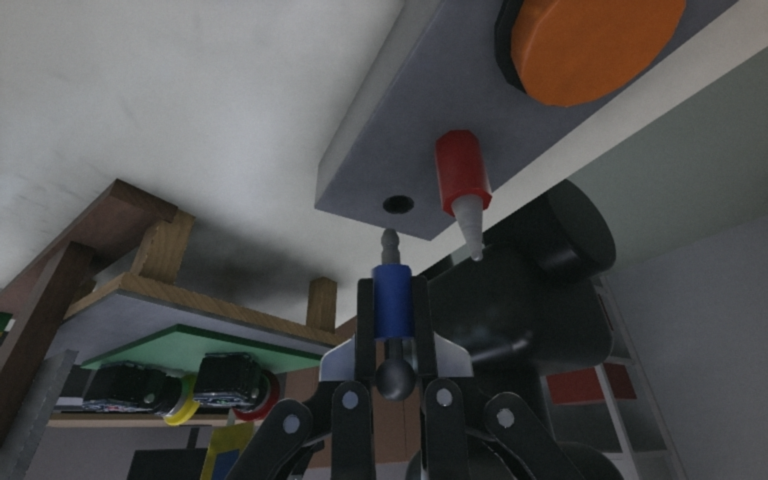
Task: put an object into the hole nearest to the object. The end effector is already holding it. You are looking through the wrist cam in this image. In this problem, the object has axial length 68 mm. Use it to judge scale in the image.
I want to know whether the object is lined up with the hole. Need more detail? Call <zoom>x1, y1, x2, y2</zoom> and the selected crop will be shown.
<zoom>320, 170, 460, 310</zoom>
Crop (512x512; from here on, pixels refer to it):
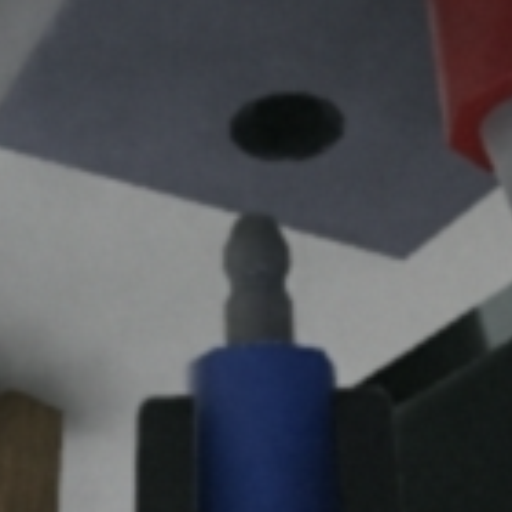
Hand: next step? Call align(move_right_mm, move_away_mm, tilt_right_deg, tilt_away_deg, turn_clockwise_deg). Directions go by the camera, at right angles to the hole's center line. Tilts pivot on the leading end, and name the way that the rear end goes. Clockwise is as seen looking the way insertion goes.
align(4.6, 6.2, 0, -8, 0)
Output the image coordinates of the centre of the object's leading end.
[255, 220]
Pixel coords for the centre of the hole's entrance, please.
[287, 128]
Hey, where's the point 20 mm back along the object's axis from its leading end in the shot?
[261, 381]
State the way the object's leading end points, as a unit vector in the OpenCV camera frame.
[-0.03, -0.92, 0.39]
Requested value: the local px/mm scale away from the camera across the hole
4.6
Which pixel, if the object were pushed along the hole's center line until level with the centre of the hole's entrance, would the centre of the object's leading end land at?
[250, 101]
